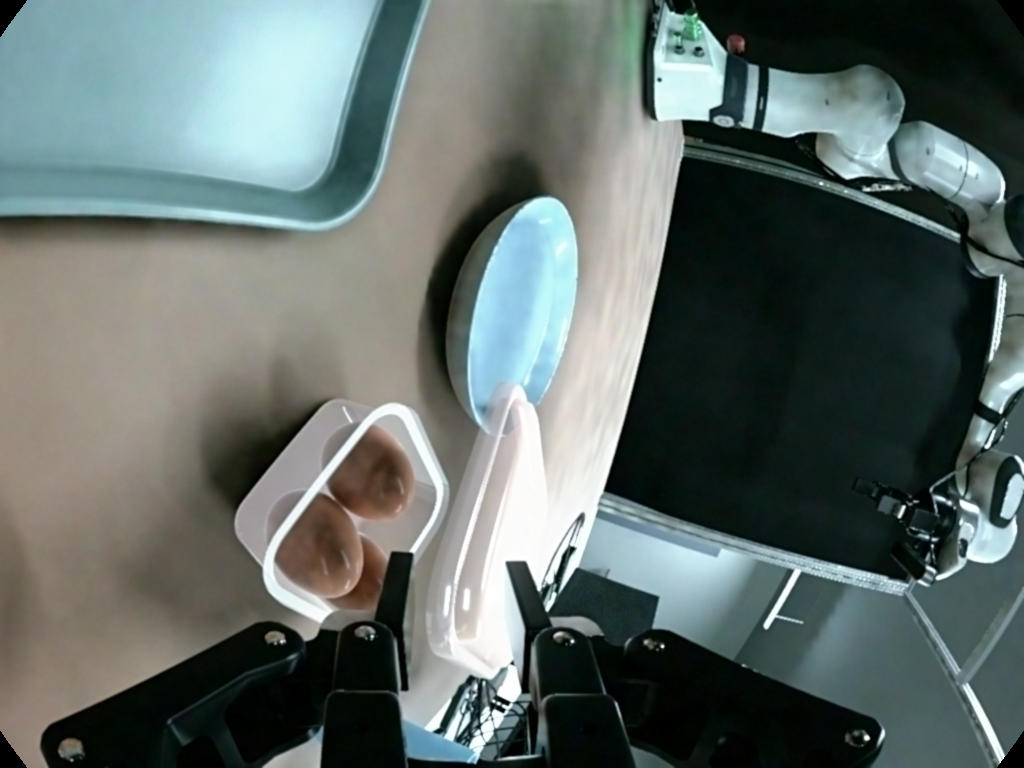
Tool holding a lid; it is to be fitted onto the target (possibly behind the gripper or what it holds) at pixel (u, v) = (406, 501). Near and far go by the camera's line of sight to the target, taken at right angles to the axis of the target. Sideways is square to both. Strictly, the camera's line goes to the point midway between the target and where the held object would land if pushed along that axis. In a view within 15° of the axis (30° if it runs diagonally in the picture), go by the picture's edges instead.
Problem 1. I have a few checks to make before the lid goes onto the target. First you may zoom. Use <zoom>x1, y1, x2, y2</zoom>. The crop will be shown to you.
<zoom>200, 258, 710, 768</zoom>
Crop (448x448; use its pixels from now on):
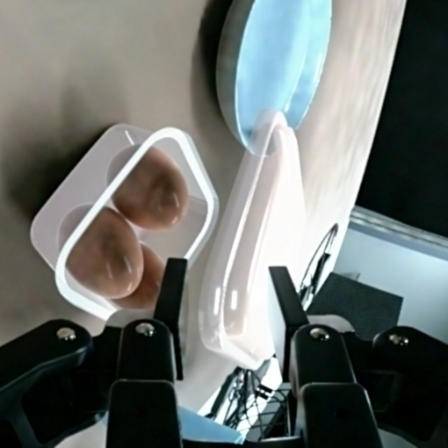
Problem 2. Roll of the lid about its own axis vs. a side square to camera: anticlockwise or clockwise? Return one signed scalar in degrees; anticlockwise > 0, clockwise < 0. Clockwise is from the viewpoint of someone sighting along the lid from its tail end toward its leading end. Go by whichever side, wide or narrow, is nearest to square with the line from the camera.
-22
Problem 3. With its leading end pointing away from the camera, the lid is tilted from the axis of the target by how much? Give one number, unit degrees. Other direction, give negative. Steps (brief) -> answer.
If it were straight, the lid would be seen about 73° from end-on
It's seen about 76° from end-on
Its tail end leans 76 - 73 = 3° further from the camera, so its leading end points nearer to the camera
Final answer: -3
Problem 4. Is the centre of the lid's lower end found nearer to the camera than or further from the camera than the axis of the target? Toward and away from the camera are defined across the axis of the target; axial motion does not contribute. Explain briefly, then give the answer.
Leading end at (257, 250), target at (181, 213)
Gap along the axis ≈ 43.9 mm
Pushed straight on, it lands at (179, 213)
Its miss has a component of 2.1 px nearer to the camera
Scale that way ≈ 1.01 px/mm
Offset = 2.1 / 1.01 = 2.1 mm
Final answer: Nearer
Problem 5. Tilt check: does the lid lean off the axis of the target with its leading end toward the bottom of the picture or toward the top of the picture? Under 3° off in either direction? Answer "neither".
Down
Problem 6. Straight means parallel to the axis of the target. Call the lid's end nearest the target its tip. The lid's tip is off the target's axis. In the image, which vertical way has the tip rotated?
Down
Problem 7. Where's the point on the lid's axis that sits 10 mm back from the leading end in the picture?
(279, 254)
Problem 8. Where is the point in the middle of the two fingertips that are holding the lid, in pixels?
(227, 289)
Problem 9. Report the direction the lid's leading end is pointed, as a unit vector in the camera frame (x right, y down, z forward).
[-0.97, -0.07, 0.24]
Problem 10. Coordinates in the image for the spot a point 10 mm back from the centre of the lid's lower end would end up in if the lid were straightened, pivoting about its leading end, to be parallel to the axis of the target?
(278, 259)
